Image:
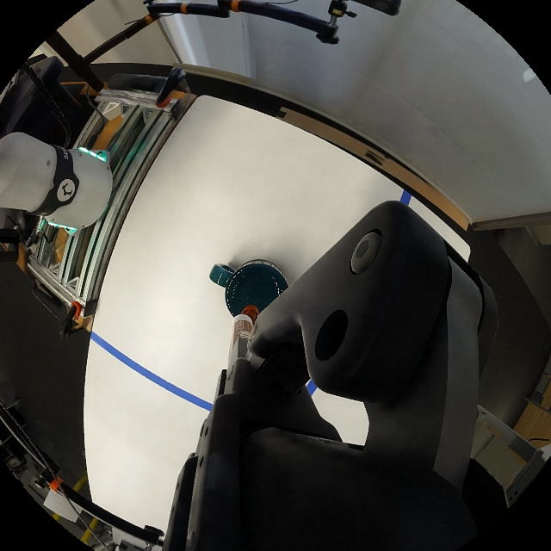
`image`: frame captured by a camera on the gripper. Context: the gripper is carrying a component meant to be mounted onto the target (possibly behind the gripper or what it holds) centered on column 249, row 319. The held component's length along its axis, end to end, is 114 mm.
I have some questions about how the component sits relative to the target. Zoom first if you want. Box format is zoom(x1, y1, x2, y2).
zoom(190, 270, 290, 370)
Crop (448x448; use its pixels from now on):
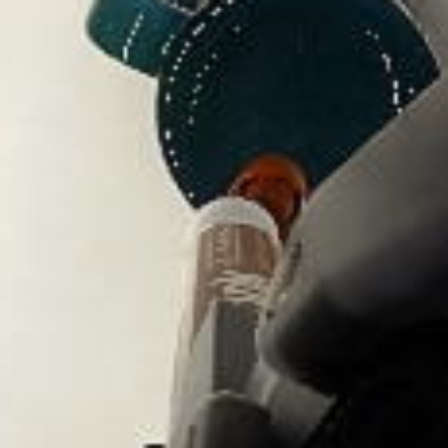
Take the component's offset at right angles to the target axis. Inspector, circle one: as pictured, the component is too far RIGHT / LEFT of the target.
Left
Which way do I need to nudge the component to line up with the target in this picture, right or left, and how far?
Right, 4.9 mm
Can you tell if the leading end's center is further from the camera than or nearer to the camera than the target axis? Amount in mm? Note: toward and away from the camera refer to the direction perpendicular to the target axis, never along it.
further, 3.1 mm
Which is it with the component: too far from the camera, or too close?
Too far from the camera, 3.1 mm.
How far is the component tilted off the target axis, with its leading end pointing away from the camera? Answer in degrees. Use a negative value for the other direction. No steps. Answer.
+2
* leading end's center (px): (232, 241)
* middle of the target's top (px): (264, 220)
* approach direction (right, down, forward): [-0.05, -0.08, 1.00]
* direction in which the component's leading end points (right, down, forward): [-0.15, -0.07, 0.99]
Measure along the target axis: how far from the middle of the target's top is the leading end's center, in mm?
Hard to tell at this size: probably 0 to 16 mm. A closer look would settle it.
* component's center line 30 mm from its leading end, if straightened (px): (215, 293)
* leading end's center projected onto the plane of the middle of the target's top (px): (237, 227)
